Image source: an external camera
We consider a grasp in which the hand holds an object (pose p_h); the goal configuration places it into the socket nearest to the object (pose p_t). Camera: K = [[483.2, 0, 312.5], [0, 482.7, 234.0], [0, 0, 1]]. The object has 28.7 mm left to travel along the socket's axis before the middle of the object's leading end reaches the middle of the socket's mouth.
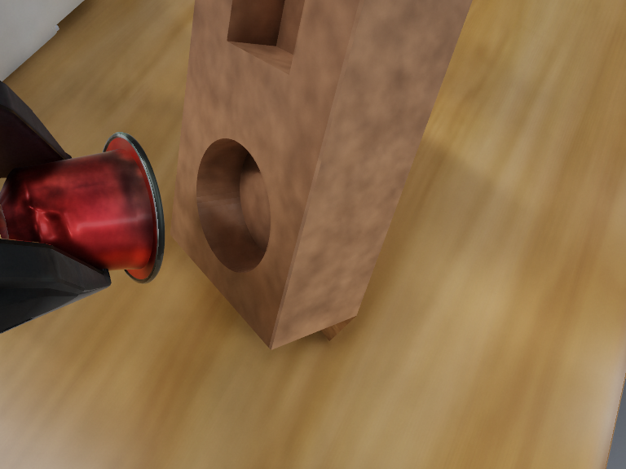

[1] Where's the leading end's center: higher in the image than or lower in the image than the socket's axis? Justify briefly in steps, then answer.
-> Leading end at (133, 209), socket at (229, 207)
Gap along the axis ≈ 28.7 mm
Pushed straight in, it lands at (233, 195)
Its miss has a component of 11.0 px toward the top of the picture
Scale that way ≈ 3.51 px/mm
Offset = 11.0 / 3.51 = 3.1 mm
Answer: higher
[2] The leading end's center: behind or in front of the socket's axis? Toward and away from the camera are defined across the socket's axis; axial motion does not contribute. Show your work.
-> Leading end at (133, 209), socket at (229, 207)
Gap along the axis ≈ 28.7 mm
Pushed straight in, it lands at (233, 195)
Its miss has a component of 5.0 px toward the viewer
Scale that way ≈ 1.85 px/mm
Offset = 5.0 / 1.85 = 2.7 mm
Answer: in front
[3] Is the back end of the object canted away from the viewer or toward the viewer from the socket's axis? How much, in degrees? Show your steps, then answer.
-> If it were straight, the object would be seen about 69° from end-on
It's seen about 70° from end-on
Its back end leans 70 - 69 = 1° away from the viewer, so its leading end points toward the viewer
Answer: 1 degree away
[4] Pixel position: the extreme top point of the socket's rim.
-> (219, 139)
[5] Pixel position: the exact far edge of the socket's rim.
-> (198, 211)
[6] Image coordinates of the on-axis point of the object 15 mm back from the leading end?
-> (67, 218)
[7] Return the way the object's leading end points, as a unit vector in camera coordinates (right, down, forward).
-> [0.75, -0.17, 0.64]
